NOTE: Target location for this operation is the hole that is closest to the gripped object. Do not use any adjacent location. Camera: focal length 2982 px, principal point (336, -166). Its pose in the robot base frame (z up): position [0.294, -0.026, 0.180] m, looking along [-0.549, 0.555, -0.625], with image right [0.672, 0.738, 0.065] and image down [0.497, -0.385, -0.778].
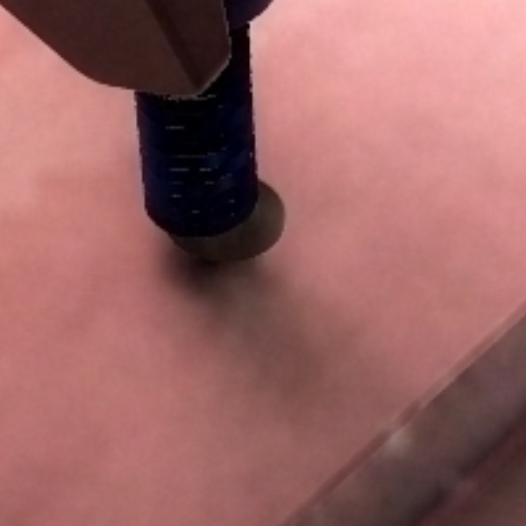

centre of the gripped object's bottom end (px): (201, 202)
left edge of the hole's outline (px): (162, 211)
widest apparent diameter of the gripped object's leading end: 115 px
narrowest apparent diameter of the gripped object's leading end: 77 px
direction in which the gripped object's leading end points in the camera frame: [0.00, 0.81, 0.58]
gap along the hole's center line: 0.0029 m
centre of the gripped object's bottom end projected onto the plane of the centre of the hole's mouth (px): (200, 230)
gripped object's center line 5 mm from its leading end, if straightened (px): (204, 153)

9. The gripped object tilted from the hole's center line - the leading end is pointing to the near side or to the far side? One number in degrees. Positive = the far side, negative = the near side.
-3

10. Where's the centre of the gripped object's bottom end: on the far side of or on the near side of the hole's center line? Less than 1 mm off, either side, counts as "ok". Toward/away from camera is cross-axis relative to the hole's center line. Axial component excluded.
near side

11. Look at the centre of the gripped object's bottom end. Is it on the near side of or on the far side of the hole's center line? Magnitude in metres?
0.0017 m to the near side

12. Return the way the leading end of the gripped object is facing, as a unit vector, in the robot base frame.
[0.09, 0.01, -1.00]

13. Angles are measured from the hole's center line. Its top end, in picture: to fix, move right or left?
right
